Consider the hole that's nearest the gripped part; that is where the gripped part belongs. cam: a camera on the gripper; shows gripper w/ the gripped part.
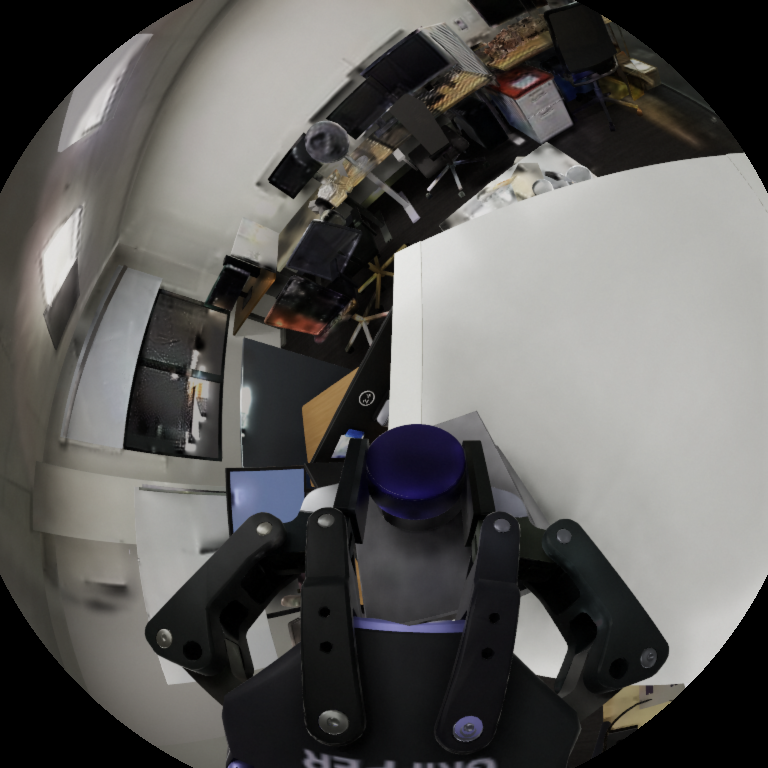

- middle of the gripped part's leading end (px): (415, 479)
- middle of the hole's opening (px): (420, 488)
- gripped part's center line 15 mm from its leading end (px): (415, 458)
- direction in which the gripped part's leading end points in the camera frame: [0.06, 0.81, 0.59]
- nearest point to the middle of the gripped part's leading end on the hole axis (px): (417, 479)
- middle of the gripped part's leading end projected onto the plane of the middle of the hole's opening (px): (419, 489)
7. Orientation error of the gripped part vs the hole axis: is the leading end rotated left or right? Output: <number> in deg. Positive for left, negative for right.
13
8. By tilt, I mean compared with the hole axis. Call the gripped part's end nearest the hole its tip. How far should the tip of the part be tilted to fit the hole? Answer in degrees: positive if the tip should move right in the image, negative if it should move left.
+13°
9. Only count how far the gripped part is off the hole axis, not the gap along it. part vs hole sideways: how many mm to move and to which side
0.8 mm, right
